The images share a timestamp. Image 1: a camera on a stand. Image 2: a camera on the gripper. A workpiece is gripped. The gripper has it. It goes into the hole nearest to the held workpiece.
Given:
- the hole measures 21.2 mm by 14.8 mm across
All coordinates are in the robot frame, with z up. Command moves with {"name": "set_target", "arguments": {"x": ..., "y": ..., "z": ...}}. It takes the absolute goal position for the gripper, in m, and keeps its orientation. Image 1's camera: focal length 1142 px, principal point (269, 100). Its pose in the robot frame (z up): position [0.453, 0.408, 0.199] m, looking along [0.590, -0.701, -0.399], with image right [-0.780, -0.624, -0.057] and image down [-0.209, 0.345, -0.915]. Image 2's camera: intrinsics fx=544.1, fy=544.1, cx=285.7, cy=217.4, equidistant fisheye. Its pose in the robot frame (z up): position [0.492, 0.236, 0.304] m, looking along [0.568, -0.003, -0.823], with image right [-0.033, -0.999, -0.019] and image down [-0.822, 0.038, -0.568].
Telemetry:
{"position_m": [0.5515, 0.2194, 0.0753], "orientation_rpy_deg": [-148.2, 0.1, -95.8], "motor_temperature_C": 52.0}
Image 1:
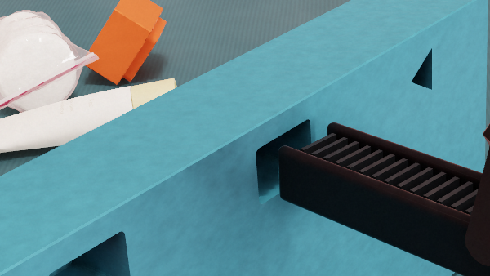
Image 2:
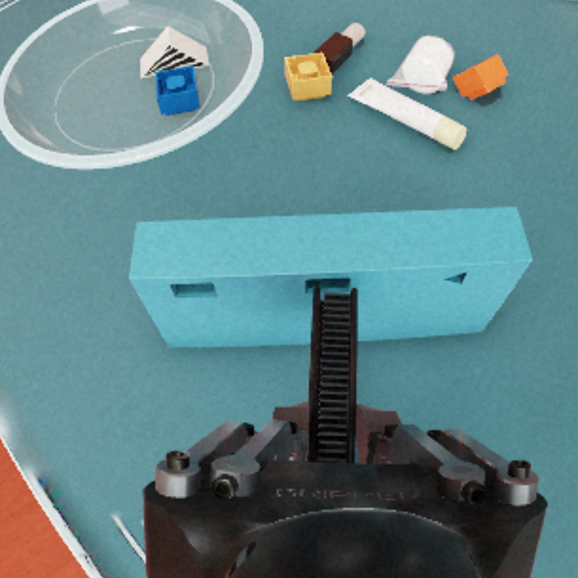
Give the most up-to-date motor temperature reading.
52.0 C
